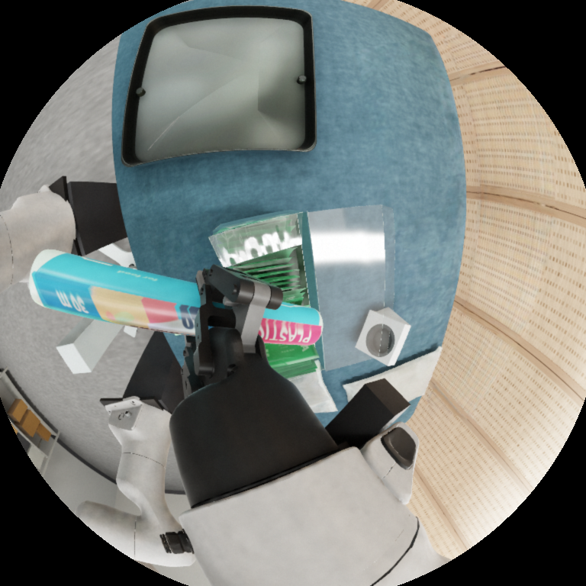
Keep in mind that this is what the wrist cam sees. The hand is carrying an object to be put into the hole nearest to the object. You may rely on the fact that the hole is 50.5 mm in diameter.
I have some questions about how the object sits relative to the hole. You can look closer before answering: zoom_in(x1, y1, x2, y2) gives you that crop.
zoom_in(230, 210, 430, 410)
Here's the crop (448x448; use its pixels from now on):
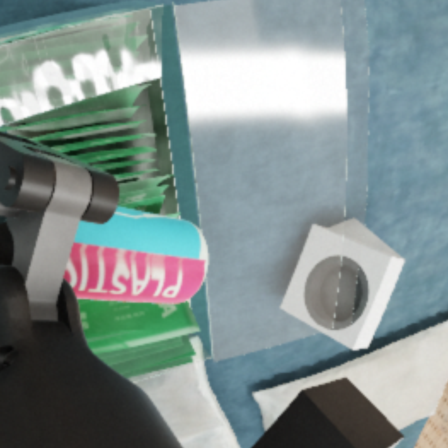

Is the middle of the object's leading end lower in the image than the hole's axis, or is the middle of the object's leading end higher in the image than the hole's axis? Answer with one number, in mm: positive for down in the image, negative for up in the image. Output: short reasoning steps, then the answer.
Leading end at [179, 261], hole at [335, 292]
Gap along the axis ≈ 183.4 mm
Pushed straight in, it lands at [335, 281]
Its miss has a component of 11.5 px up in the image
Scale that way ≈ 1.2 px/mm
Offset = 11.5 / 1.2 = 9.6 mm
So: -9.6

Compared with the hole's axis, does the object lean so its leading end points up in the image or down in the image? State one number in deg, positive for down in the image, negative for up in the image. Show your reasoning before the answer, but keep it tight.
Leading end at [179, 261]
50 mm back along its center line: [105, 252]
If it were straight, that would be at [105, 250]
The difference has a component of 1.5 px down in the image
At about 2.08 px/mm, that's 1.5 / 2.08 = 0.7 mm
Its tail end leans asin(0.7 / 50) = 1° that way, so its leading end points up in the image
So: -1

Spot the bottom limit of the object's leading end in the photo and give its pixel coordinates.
[174, 302]

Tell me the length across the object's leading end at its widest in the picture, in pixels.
82

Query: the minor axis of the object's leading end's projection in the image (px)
57

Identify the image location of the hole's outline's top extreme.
[338, 262]

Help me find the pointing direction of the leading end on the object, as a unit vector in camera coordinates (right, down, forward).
[0.77, 0.19, 0.61]

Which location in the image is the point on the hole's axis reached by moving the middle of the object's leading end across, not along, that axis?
[178, 279]
